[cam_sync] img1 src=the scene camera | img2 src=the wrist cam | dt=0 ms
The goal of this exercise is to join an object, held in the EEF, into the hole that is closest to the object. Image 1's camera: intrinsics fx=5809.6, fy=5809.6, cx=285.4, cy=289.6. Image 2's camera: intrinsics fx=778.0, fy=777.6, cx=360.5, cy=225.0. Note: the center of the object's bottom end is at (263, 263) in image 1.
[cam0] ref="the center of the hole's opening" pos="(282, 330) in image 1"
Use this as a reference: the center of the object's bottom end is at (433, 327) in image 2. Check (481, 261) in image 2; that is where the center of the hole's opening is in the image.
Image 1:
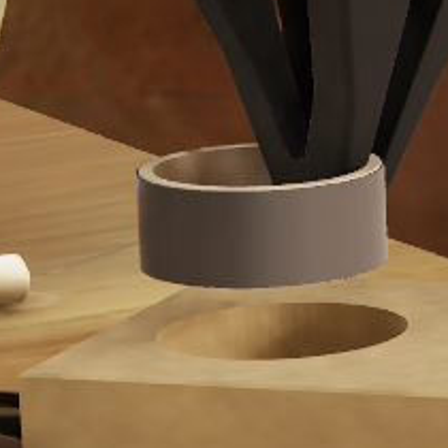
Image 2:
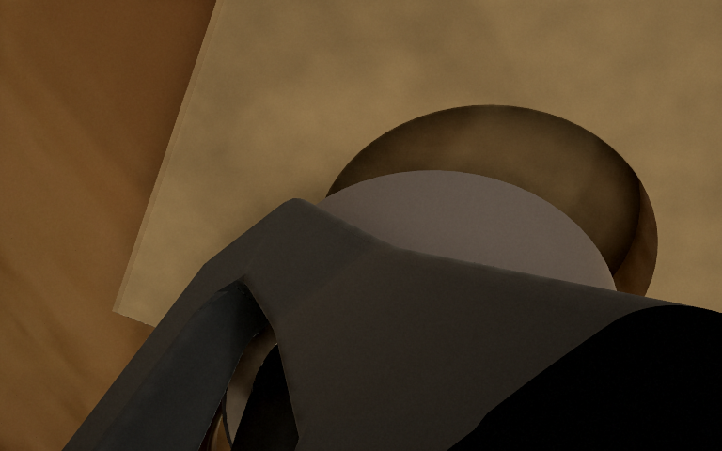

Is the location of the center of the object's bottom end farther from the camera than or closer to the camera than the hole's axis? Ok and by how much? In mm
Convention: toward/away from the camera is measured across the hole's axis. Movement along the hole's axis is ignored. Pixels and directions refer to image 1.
6.2 mm farther
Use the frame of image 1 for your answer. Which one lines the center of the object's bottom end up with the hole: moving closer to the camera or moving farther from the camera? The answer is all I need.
closer
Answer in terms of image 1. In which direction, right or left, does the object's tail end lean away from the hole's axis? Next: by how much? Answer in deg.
1° right
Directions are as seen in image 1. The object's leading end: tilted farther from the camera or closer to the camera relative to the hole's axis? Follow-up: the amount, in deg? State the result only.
0°
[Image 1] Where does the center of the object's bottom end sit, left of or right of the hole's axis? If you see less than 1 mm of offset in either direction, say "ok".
left
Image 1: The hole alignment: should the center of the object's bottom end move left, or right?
right
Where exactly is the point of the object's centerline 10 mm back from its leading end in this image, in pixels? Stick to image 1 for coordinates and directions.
(261, 209)
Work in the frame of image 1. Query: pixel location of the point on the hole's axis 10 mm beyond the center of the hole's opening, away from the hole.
(279, 276)
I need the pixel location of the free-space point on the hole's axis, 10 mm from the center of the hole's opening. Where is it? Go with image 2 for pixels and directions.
(484, 307)
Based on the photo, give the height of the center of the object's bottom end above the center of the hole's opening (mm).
11.1
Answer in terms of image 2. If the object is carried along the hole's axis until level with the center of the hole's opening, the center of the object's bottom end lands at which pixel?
(434, 275)
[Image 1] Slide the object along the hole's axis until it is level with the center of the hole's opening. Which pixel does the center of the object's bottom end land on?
(267, 323)
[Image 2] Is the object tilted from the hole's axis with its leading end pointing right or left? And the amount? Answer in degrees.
0°
